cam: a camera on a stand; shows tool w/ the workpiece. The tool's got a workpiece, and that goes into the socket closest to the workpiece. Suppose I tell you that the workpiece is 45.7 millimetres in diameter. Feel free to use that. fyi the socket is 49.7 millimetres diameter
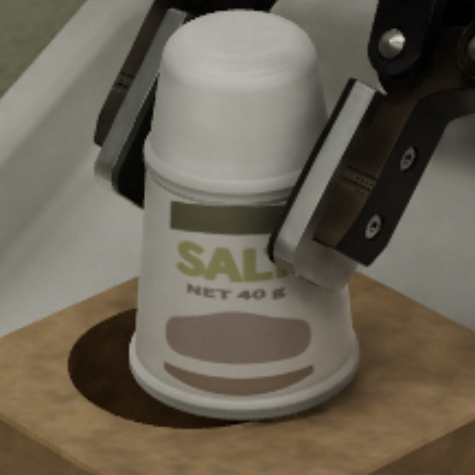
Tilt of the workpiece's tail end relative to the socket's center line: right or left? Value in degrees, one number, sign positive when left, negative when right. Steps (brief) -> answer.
Bottom at (244, 359)
50 mm back along its center line: (240, 136)
If it were straight, that would be at (245, 134)
The difference has a component of 5.4 px left
At about 5.23 px/mm, that's 5.4 / 5.23 = 1.0 mm
Its tail end leans asin(1.0 / 50) = 1° that way, so its bottom points right
=> 1

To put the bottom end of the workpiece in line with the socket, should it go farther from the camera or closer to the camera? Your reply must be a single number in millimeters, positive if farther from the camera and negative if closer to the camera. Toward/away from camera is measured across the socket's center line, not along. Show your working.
Bottom at (244, 359), socket at (192, 363)
Gap along the axis ≈ 1.5 mm
Pushed straight in, it lands at (244, 365)
Its miss has a component of 2.3 px closer to the camera
Scale that way ≈ 2.57 px/mm
Offset = 2.3 / 2.57 = 0.9 mm
=> 0.9
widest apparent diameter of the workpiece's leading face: 230 px
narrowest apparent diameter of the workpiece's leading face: 121 px
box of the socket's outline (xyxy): [67, 301, 317, 428]
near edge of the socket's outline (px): (191, 428)
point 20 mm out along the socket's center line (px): (192, 275)
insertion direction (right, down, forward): [0.00, 0.86, 0.52]
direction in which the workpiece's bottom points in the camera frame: [0.02, 0.85, 0.53]
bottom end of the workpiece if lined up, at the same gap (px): (192, 356)
